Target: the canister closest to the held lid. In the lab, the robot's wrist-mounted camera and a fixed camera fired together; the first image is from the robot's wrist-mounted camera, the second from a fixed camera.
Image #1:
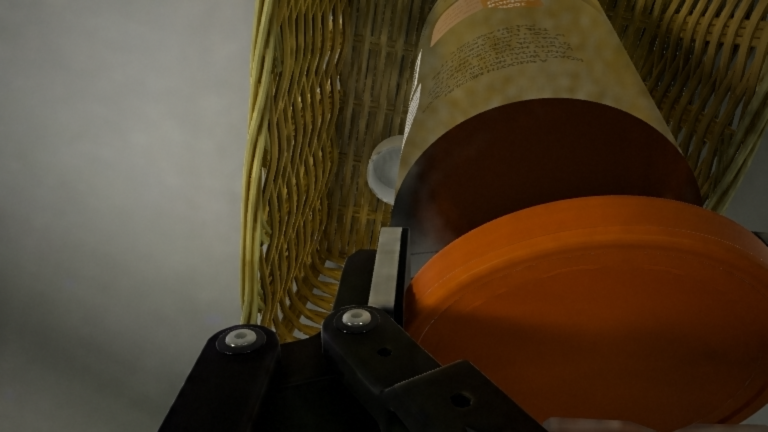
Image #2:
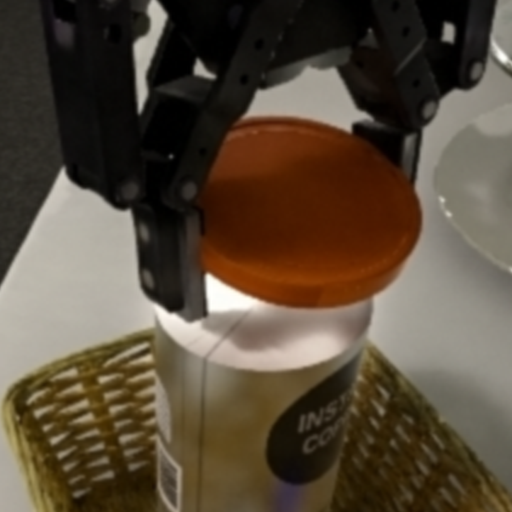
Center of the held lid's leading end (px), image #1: [582, 333]
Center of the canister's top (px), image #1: [541, 239]
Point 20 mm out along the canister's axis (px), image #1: [550, 293]
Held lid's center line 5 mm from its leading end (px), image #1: [586, 353]
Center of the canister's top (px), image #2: [262, 297]
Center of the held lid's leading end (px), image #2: [289, 218]
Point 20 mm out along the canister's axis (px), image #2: [267, 247]
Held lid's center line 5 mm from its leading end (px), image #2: [293, 206]
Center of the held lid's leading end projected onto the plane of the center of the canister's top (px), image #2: [280, 295]
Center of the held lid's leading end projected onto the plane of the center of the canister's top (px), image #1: [565, 249]

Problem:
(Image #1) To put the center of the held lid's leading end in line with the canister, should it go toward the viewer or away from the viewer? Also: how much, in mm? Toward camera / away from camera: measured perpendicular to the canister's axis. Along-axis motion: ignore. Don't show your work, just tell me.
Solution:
Toward, 3.7 mm

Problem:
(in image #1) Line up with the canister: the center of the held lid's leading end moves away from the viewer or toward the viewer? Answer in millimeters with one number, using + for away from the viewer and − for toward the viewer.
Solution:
-3.7

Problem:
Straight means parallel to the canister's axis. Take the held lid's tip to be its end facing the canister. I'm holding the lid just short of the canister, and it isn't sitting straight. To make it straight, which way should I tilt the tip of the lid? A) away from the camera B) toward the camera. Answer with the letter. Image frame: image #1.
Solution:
A

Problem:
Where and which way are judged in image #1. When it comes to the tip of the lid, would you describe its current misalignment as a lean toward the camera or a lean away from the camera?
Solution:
Toward
